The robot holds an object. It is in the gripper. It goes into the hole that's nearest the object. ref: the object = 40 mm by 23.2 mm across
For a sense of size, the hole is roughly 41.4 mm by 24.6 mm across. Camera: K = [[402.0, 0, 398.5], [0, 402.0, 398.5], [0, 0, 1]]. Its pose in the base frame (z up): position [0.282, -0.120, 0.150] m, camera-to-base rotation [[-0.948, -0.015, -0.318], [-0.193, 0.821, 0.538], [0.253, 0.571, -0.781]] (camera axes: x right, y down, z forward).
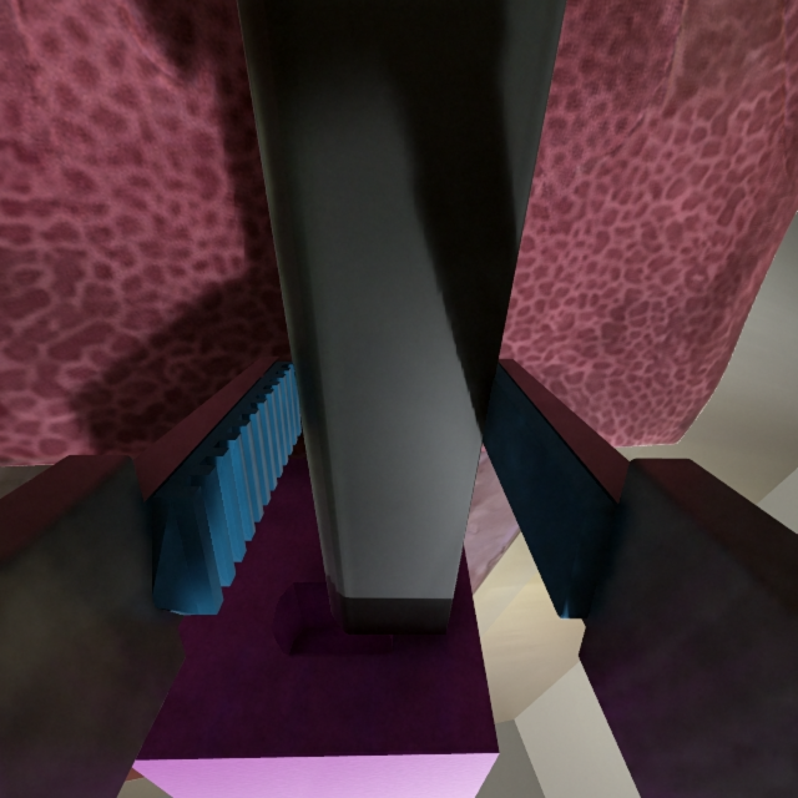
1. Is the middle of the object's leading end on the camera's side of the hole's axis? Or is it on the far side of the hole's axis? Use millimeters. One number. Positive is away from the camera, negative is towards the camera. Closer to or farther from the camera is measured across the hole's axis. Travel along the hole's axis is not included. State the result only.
+2.3
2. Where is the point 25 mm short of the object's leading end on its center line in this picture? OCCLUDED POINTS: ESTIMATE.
(388, 561)
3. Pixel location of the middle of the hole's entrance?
(333, 615)
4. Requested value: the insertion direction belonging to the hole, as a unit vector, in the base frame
[-0.18, 0.98, 0.00]
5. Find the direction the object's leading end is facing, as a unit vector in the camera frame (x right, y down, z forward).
[-0.02, 0.81, 0.58]
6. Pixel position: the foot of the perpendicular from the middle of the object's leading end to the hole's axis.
(333, 615)
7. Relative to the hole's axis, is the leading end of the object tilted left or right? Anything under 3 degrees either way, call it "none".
none
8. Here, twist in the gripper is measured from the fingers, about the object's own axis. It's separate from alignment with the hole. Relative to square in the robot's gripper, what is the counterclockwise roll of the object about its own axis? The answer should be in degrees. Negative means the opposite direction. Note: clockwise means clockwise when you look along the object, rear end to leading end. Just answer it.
0
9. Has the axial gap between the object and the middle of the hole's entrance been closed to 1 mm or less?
yes
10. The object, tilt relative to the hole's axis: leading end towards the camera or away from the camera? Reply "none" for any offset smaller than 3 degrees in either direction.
none
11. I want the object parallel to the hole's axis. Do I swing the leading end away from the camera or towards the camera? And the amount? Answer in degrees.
0 degrees
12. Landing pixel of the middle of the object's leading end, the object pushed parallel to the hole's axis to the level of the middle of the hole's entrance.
(387, 601)
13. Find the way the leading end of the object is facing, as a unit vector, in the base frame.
[-0.18, 0.98, 0.00]
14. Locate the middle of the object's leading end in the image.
(387, 601)
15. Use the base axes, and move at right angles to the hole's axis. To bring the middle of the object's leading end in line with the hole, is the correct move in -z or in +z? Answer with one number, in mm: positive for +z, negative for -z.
+0.2
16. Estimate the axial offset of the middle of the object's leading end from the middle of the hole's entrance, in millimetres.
0.2
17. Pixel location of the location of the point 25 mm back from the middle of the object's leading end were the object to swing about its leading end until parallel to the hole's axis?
(387, 561)
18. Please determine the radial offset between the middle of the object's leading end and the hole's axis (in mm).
19.5
